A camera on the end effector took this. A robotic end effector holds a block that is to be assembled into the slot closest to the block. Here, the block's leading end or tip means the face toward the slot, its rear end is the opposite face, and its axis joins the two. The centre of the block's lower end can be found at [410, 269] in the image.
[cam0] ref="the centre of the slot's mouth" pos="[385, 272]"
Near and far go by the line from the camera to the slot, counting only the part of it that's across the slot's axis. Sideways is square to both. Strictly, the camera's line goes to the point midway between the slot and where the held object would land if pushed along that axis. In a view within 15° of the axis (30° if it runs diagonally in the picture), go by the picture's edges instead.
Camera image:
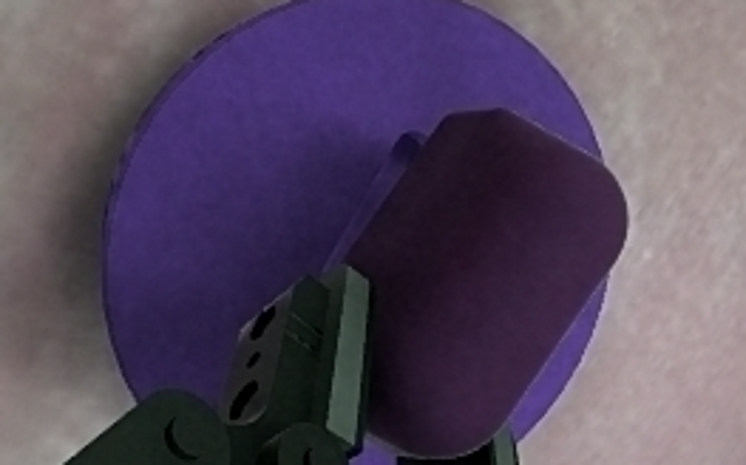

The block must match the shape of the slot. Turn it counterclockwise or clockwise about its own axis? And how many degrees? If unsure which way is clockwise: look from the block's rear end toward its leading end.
Counterclockwise, 8°
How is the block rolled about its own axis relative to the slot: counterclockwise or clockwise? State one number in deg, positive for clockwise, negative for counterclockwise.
8
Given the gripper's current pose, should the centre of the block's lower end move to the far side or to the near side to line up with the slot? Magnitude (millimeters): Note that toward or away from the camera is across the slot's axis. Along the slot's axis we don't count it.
Far side, 7.3 mm
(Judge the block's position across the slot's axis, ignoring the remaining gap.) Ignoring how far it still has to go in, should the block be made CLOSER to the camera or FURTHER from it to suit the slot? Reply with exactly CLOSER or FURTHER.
FURTHER
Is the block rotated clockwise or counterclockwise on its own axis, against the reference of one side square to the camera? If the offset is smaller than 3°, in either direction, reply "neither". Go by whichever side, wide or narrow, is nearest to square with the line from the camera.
Clockwise
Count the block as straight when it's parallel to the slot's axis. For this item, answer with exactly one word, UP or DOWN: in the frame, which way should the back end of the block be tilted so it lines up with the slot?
DOWN
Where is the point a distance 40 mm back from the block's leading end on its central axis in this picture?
[525, 310]
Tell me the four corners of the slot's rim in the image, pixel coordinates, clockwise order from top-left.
[407, 122], [498, 184], [365, 411], [267, 365]
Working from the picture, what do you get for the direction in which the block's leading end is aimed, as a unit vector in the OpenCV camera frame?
[-0.36, -0.16, 0.92]
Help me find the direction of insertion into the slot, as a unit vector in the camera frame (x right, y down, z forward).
[-0.30, -0.23, 0.93]
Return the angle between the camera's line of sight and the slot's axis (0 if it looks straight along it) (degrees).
25°
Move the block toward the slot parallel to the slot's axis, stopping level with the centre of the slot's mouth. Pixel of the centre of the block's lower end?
[368, 245]
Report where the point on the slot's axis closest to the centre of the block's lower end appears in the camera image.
[428, 300]
